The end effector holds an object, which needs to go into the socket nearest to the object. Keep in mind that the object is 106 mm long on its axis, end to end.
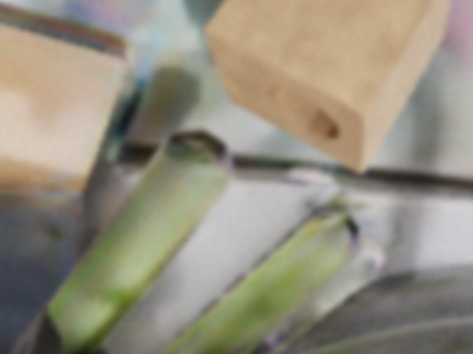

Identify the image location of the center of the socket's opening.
(303, 113)

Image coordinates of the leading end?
(216, 137)

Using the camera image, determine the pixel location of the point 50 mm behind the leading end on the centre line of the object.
(75, 329)

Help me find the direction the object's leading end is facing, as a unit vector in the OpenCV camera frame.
[0.57, -0.81, -0.14]

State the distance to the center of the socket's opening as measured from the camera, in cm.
14.0 cm

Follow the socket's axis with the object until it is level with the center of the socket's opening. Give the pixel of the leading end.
(247, 91)

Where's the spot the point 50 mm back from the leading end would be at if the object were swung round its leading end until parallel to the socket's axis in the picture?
(69, 342)

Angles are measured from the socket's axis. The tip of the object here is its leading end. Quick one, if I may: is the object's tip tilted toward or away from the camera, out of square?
Toward

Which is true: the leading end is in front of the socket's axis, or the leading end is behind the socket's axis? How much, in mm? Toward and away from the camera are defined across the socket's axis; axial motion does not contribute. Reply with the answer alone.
Behind, 8.1 mm

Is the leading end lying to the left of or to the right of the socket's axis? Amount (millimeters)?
Left, 11.7 mm

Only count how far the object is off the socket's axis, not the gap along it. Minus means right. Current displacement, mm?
11.7 mm

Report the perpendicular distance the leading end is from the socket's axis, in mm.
14.2 mm
